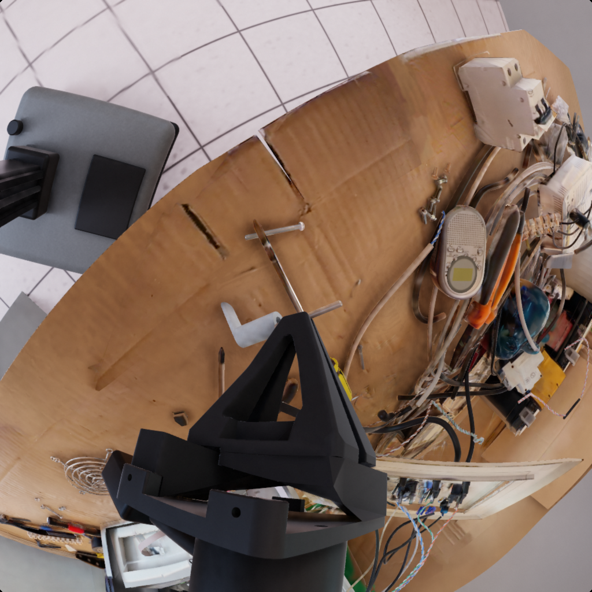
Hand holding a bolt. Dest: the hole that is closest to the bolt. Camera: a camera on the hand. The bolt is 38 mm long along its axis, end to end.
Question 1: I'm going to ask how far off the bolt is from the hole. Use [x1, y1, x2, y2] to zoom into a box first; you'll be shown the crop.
[230, 260, 330, 360]
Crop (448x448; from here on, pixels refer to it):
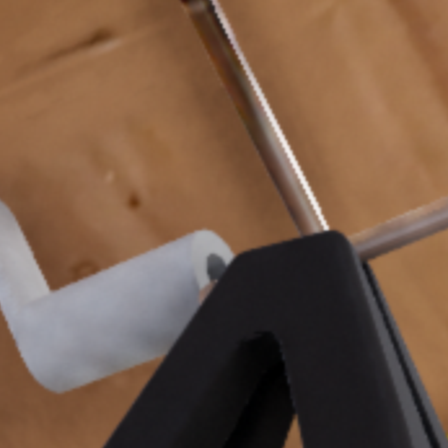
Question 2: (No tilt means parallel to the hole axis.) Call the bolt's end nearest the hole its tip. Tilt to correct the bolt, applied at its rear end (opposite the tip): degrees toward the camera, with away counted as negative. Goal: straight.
4°
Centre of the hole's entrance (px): (220, 277)
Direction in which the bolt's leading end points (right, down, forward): [-0.87, 0.39, 0.30]
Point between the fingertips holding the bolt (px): (302, 255)
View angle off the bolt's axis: 66°
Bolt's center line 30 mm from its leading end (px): (434, 215)
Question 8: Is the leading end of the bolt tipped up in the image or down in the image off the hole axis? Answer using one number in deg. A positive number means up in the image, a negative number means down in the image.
-1
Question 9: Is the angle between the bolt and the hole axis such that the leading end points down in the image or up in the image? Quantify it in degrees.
Down, 1°
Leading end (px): (205, 310)
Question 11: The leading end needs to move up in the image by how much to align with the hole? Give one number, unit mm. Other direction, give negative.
3
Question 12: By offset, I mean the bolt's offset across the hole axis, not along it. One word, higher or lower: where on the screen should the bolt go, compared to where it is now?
higher
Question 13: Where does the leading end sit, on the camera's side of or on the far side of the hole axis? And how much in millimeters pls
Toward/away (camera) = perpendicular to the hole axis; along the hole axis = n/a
Camera's side, 8 mm
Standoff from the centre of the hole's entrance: 0 mm
